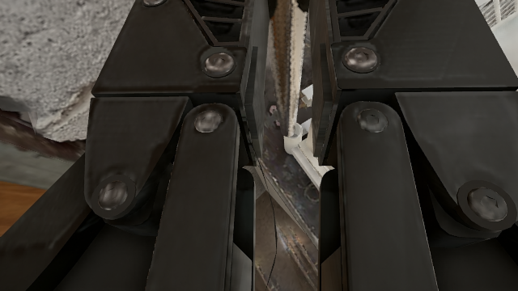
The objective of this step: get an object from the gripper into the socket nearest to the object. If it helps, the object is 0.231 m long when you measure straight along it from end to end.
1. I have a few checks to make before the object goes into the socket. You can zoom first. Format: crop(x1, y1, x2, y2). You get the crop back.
crop(230, 70, 330, 170)
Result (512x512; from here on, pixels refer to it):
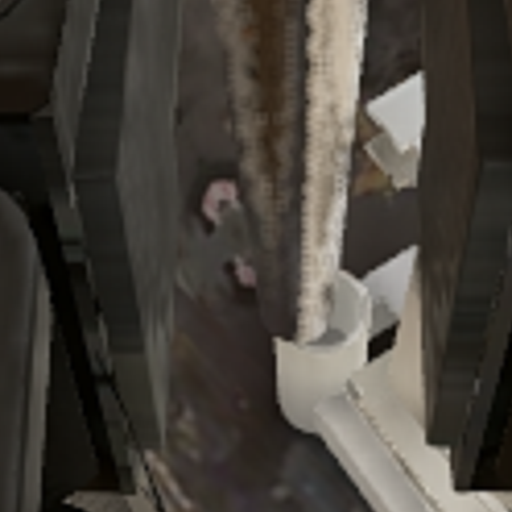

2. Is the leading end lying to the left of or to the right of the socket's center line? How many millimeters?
Left, 5 mm

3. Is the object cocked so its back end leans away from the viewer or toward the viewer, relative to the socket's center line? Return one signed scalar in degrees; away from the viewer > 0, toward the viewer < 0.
-11

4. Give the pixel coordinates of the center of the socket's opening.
(322, 309)

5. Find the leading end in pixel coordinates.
(296, 306)

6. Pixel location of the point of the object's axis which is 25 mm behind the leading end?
(296, 279)

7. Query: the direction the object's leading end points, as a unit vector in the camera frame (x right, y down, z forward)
[0.11, 0.15, 0.98]

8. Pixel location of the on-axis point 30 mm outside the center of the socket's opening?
(323, 246)

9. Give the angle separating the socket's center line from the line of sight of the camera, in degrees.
23°

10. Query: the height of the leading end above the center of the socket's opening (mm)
2 mm

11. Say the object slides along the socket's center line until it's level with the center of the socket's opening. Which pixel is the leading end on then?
(296, 310)

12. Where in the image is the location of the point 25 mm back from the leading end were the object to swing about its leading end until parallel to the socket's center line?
(295, 254)
